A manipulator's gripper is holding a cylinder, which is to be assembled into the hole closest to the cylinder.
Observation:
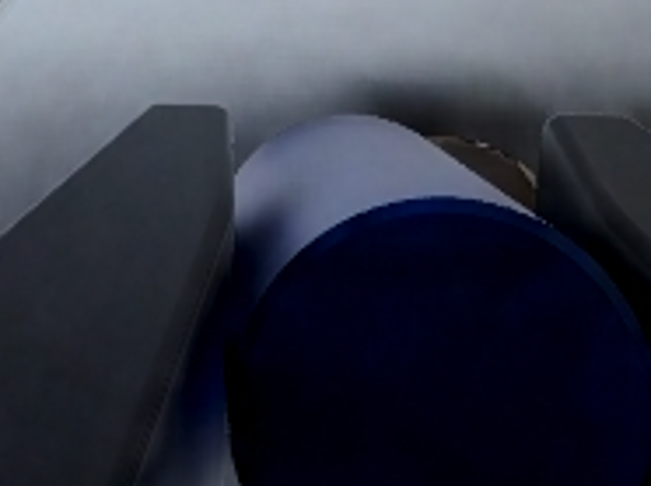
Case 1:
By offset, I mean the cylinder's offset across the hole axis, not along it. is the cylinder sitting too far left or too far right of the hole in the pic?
too far left

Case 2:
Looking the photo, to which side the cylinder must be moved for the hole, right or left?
Right

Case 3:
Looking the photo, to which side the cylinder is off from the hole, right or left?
Left

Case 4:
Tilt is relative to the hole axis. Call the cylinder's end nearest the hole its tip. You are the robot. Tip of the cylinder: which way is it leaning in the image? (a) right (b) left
b

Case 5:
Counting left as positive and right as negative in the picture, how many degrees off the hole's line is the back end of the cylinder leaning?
-3°

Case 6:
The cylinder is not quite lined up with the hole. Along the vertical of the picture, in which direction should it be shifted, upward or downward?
Downward

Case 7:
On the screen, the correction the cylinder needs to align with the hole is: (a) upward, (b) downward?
(b) downward

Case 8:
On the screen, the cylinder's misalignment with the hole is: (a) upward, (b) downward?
(a) upward
